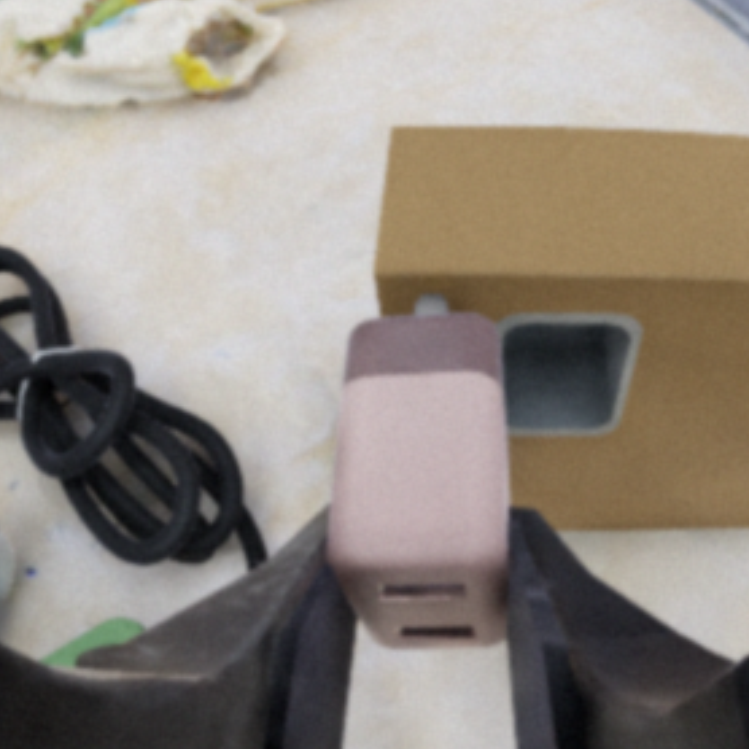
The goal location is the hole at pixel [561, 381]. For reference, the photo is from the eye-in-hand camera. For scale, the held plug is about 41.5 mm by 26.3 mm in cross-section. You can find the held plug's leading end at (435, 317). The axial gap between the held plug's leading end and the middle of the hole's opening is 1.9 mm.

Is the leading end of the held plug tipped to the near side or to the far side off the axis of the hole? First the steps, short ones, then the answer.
Leading end at (435, 317)
50 mm back along its center line: (429, 546)
If it were straight, that would be at (425, 552)
The difference has a component of 5.6 px to the near side
At about 2.34 px/mm, that's 5.6 / 2.34 = 2.4 mm
Its tail end leans asin(2.4 / 50) = 3° that way, so its leading end points to the far side
Answer: far side
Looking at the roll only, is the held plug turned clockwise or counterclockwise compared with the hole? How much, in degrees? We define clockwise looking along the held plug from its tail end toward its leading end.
counterclockwise, 4 degrees
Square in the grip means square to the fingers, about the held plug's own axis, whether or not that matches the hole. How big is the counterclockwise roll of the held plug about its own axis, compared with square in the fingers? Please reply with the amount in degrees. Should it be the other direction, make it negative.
5
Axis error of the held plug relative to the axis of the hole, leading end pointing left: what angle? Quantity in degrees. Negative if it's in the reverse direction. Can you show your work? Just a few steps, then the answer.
Leading end at (435, 317)
50 mm back along its center line: (429, 546)
If it were straight, that would be at (425, 552)
The difference has a component of 5.5 px right
At about 5.97 px/mm, that's 5.5 / 5.97 = 0.9 mm
Its tail end leans asin(0.9 / 50) = 1° that way, so its leading end points left
Answer: 1
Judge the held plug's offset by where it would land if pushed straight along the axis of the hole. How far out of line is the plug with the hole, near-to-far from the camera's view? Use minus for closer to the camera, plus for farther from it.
-26.0 mm
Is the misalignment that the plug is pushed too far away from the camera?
No
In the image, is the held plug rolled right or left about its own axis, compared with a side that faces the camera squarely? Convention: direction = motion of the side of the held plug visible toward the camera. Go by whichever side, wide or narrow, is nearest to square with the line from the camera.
left
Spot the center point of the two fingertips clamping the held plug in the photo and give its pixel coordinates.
(431, 495)
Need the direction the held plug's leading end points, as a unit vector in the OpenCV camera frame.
[-0.02, -0.82, 0.57]
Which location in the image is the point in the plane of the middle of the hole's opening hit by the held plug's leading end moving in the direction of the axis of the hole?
(435, 309)
